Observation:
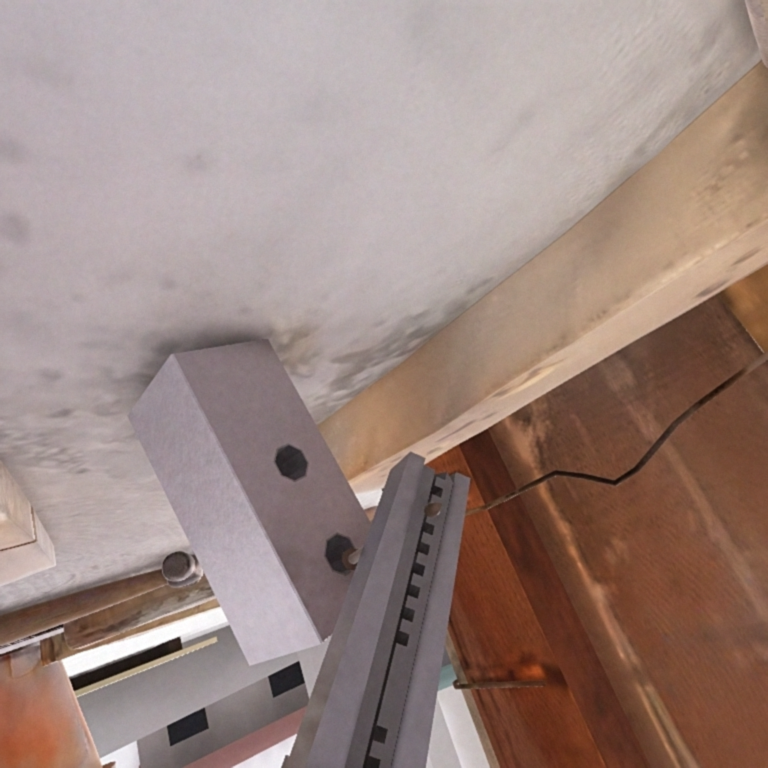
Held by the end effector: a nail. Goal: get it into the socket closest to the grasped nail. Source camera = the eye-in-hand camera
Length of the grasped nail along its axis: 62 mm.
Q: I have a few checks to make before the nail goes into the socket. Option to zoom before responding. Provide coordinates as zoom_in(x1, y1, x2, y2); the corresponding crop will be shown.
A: zoom_in(300, 510, 420, 630)
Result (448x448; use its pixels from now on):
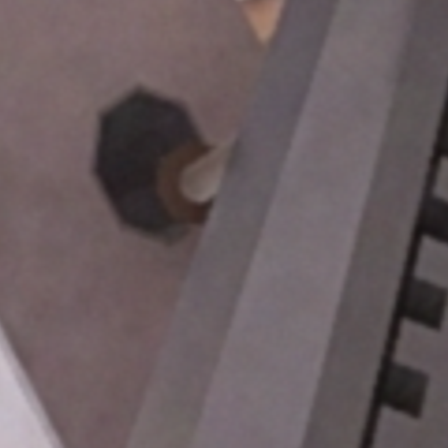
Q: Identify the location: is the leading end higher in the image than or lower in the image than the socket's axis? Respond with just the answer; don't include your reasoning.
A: Lower
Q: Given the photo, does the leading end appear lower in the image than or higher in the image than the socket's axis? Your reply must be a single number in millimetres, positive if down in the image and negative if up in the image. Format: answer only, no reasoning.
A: 2.8
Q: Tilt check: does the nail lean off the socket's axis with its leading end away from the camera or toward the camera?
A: Away
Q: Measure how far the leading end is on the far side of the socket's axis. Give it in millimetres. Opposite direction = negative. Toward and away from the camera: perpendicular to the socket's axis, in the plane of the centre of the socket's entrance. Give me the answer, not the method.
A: 0.1
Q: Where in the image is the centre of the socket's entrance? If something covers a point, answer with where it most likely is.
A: [154, 163]
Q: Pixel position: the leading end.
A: [192, 185]
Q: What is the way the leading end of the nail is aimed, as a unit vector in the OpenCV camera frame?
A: [-0.33, 0.47, 0.82]
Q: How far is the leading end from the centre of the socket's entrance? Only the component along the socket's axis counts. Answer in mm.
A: 3.4 mm
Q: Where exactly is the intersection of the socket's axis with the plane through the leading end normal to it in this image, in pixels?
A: [178, 151]
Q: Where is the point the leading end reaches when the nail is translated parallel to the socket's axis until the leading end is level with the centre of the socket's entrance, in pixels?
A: [167, 196]
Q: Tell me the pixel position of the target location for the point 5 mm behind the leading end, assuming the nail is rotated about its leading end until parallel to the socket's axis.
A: [231, 167]
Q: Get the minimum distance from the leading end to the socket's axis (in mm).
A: 2.8 mm
